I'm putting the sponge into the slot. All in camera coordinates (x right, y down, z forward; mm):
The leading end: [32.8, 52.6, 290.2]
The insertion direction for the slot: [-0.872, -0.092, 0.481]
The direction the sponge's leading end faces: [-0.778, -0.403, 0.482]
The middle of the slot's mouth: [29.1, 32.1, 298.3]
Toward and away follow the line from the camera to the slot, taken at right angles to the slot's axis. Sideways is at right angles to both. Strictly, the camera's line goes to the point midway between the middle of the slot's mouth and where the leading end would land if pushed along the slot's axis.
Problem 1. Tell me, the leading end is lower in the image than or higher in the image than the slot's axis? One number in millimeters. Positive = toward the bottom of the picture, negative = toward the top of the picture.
20

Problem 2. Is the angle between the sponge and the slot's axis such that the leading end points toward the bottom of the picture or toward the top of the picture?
Up

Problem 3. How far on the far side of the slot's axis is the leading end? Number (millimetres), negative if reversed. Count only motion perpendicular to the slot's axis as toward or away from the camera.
-1
